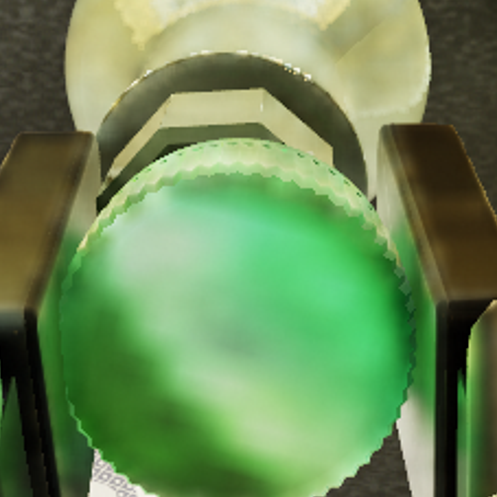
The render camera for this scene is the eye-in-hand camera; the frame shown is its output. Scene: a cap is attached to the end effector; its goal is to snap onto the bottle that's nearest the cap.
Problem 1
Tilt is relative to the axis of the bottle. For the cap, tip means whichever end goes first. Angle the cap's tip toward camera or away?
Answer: toward
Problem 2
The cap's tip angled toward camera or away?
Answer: away
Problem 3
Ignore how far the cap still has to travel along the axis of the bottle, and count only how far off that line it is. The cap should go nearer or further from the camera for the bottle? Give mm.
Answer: Nearer, 3.4 mm.
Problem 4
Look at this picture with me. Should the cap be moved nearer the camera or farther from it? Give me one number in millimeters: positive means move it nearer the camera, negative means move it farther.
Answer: +3.4 mm
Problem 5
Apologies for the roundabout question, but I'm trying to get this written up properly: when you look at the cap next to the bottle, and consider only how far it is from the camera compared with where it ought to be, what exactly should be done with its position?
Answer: Move it closer to the camera
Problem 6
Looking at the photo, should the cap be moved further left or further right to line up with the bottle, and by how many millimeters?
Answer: Further left, 2.4 mm
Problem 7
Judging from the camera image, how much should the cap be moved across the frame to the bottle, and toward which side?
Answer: 2.4 mm toward the left
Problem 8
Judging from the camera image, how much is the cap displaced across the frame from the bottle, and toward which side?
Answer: 2.4 mm toward the right
